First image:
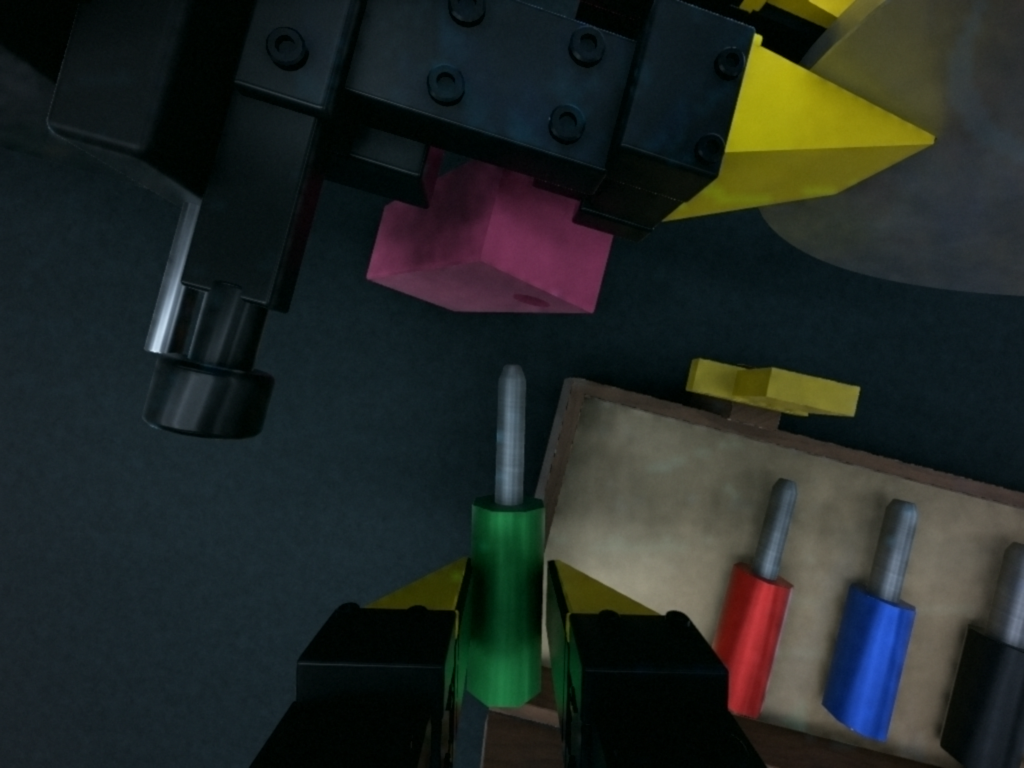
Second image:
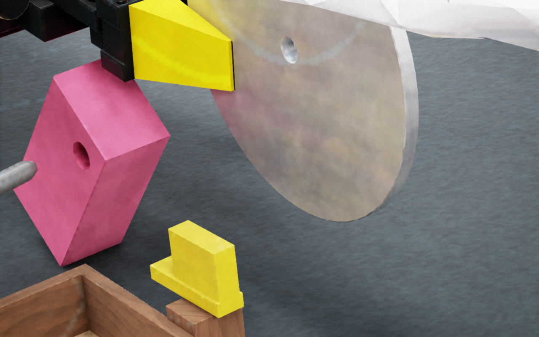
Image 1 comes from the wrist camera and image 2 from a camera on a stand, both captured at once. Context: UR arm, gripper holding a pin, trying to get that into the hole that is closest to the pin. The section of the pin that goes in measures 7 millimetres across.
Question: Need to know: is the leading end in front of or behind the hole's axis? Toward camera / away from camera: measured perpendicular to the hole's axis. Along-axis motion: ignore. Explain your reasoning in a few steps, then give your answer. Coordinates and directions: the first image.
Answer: The first image: leading end at x=512, y=365, hole at x=530, y=300
The second image: leading end at x=33, y=166, hole at x=81, y=156
Let g be the gap along the axis, d the offset away from the first image's camera, and s the offset to the right in the first image
s ≈ -0.4 mm
In the first image it looks 16.9 mm out along the axis: 0.98 g + 0.21 d = 16.9
In the second image it looks -2.5 mm across the axis (down is positive): 0.88 d + 0.47 s = -2.5
Solving: g = 17.8 mm, d = -2.6 mm
So: In front
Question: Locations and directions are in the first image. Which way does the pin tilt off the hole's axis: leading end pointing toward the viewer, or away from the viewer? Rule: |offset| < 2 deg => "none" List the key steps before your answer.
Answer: If it were straight, the pin would be seen about 87° from end-on
It's seen about 86° from end-on
Its back end leans 87 - 86 = 1° toward the viewer, so its leading end points away from the viewer
So: none
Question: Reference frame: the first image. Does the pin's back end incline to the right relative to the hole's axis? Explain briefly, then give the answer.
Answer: Leading end at x=512, y=365
50 mm back along its center line: x=507, y=561
If it were straight, that would be at x=464, y=553
The difference has a component of 43.3 px to the right
At about 3.92 px/mm, that's 43.3 / 3.92 = 11.0 mm
Its back end leans asin(11.0 / 50) = 13° that way, so its leading end points to the left
So: Yes
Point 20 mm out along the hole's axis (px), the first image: x=512, y=374
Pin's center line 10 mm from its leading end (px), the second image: x=11, y=177
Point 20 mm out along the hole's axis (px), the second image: x=30, y=176
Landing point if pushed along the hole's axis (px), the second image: x=79, y=148
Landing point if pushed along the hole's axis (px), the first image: x=529, y=298
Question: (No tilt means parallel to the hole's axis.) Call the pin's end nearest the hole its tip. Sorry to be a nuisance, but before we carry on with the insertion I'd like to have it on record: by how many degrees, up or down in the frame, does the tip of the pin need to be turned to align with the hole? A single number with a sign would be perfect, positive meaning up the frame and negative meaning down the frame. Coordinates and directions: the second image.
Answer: -5°
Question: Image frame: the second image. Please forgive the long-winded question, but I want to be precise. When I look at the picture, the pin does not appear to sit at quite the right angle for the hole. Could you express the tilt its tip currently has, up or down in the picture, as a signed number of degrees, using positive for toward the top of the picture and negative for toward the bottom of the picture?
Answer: +5°
